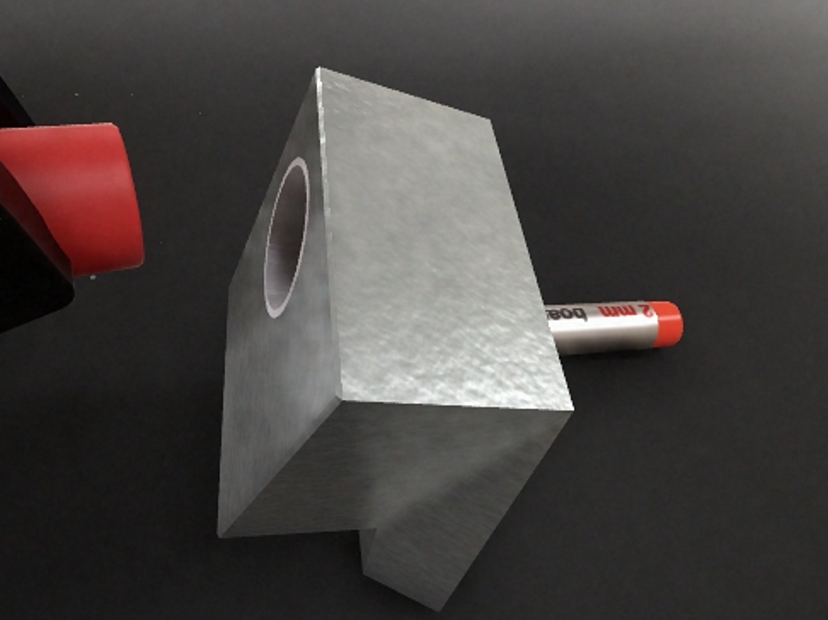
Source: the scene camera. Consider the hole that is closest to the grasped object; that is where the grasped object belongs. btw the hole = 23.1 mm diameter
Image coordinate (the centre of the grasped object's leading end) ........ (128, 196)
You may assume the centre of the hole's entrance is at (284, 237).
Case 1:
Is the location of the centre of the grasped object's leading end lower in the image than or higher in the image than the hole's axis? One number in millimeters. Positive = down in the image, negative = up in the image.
-2.0
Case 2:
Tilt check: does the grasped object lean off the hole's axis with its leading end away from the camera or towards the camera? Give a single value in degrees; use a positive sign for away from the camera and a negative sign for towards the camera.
6
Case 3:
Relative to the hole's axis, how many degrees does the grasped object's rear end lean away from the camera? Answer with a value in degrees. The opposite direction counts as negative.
-6
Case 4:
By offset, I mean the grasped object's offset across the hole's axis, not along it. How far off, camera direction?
4.7 mm too close to the camera.
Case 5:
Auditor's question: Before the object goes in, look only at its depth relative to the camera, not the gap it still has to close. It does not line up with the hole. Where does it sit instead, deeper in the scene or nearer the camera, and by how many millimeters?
Nearer the camera, 4.7 mm
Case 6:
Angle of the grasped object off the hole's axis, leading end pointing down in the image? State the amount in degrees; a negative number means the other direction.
-18
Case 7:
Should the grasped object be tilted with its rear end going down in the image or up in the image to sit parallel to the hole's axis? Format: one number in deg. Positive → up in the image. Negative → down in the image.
18
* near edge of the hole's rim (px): (302, 241)
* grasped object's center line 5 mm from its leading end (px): (86, 200)
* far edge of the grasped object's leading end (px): (122, 197)
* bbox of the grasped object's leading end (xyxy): [113, 123, 144, 266]
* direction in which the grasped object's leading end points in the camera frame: [0.84, -0.18, 0.51]
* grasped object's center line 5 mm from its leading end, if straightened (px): (86, 188)
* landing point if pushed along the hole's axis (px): (293, 225)
